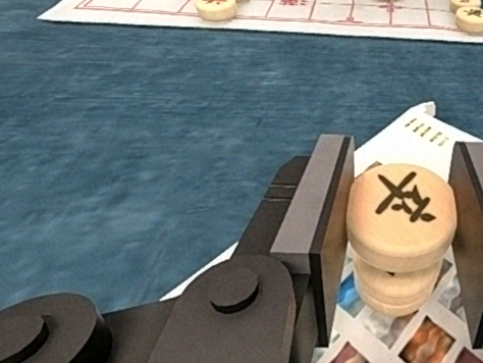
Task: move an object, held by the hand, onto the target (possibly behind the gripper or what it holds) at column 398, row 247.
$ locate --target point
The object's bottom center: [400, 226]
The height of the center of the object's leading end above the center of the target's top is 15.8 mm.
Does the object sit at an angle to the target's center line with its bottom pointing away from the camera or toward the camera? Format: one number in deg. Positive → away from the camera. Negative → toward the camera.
-3
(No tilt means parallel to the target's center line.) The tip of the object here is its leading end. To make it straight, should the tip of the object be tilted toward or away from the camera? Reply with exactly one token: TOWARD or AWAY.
AWAY
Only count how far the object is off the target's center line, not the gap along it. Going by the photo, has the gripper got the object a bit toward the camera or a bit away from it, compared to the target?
A bit toward the camera, 3 mm.
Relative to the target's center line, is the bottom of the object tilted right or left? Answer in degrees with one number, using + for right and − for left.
1
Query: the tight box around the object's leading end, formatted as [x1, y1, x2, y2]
[346, 186, 452, 275]
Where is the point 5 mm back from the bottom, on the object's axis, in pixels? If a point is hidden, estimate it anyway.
[401, 213]
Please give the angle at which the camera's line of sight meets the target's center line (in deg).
28°
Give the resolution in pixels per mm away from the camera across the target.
3.3
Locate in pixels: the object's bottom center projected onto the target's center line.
[402, 216]
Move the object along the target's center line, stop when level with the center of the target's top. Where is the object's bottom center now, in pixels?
[396, 256]
